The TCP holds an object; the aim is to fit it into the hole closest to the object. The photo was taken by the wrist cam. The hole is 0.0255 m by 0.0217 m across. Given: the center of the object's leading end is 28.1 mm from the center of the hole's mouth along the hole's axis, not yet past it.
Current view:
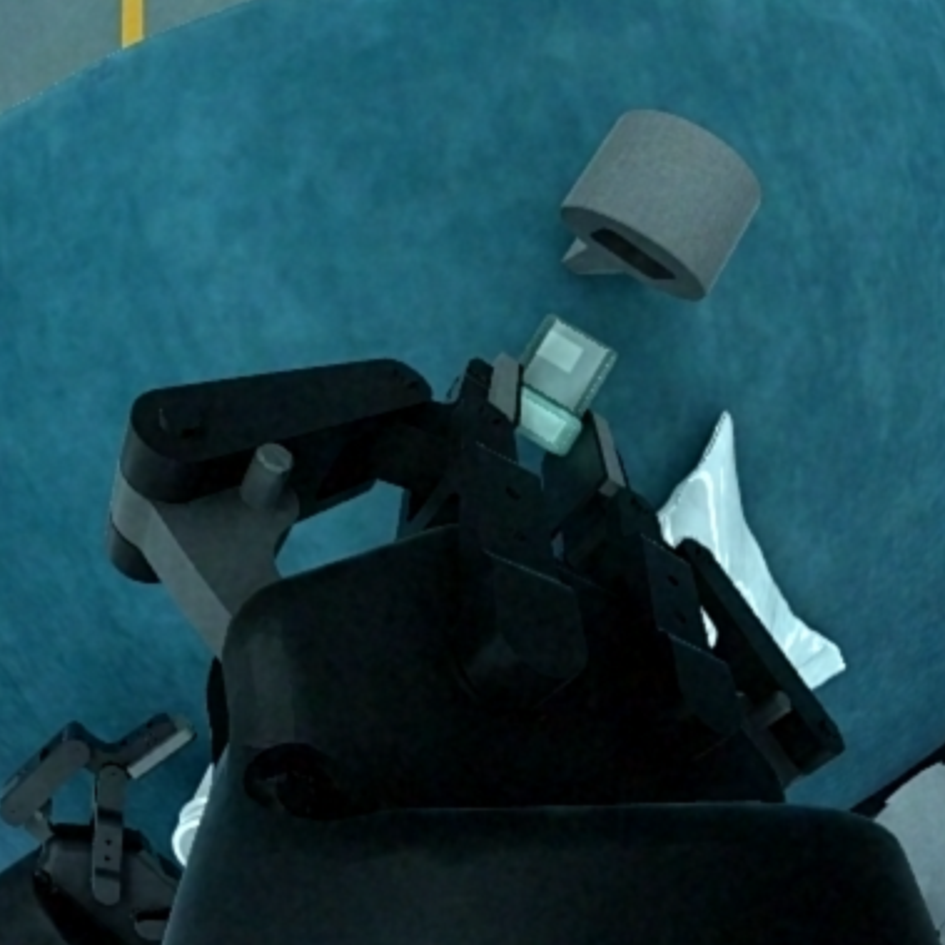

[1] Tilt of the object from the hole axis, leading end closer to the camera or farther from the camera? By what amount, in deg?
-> Farther, 4°
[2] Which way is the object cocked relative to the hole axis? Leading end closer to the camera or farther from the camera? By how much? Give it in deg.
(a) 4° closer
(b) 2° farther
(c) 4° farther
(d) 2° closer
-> c
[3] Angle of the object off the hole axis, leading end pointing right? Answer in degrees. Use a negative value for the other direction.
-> 0
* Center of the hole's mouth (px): [631, 255]
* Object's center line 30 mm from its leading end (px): [527, 427]
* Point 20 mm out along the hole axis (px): [596, 312]
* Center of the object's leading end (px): [582, 336]
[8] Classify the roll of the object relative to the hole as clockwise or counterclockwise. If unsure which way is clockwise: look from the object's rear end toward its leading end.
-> Counterclockwise
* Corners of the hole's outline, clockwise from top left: [586, 235], [607, 226], [680, 278], [652, 280]
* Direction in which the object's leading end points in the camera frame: [0.51, -0.86, 0.05]
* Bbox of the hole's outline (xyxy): [586, 226, 680, 280]
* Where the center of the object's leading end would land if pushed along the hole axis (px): [633, 253]
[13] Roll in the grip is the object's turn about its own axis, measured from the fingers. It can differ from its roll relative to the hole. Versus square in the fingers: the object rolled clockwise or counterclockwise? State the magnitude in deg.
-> Counterclockwise, 16°
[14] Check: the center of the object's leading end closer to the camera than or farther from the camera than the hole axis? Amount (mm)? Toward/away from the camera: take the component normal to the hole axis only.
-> Hard to tell from this view: probably between 4.0 mm closer and 9.0 mm farther. I'd look again from closer, or from another side.
